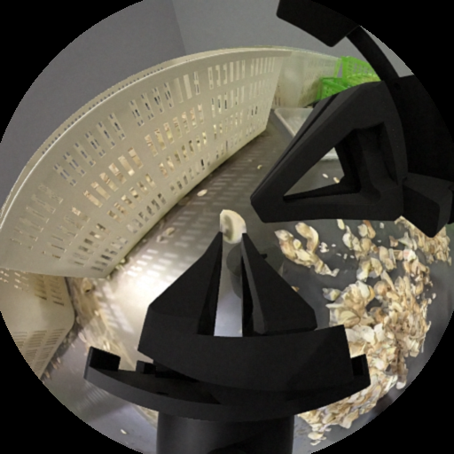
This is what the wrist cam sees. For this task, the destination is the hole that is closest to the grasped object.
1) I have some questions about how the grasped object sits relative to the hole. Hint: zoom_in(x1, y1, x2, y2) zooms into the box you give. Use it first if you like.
zoom_in(180, 180, 290, 290)
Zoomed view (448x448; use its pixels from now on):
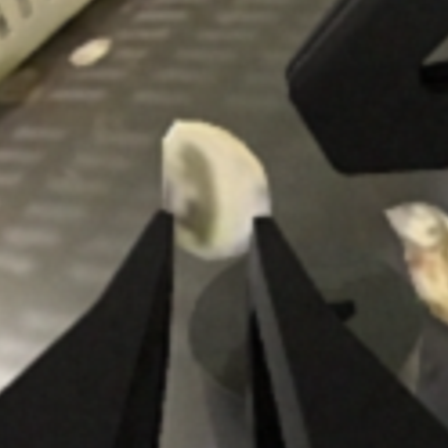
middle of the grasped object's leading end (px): (223, 256)
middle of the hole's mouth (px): (304, 315)
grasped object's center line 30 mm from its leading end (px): (201, 129)
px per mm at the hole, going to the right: 4.8
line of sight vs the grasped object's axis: 40°
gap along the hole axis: 23.4 mm
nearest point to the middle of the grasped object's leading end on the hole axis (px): (297, 227)
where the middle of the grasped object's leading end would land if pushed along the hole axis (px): (239, 343)
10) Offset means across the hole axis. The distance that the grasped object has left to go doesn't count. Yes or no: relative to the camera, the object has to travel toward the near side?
No
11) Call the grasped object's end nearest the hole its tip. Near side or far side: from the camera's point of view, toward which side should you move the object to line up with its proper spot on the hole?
Far side
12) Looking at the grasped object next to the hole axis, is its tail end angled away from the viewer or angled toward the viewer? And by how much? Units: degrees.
toward, 11°
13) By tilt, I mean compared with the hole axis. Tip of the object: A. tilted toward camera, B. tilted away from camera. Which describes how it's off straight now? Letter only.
B
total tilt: 11°
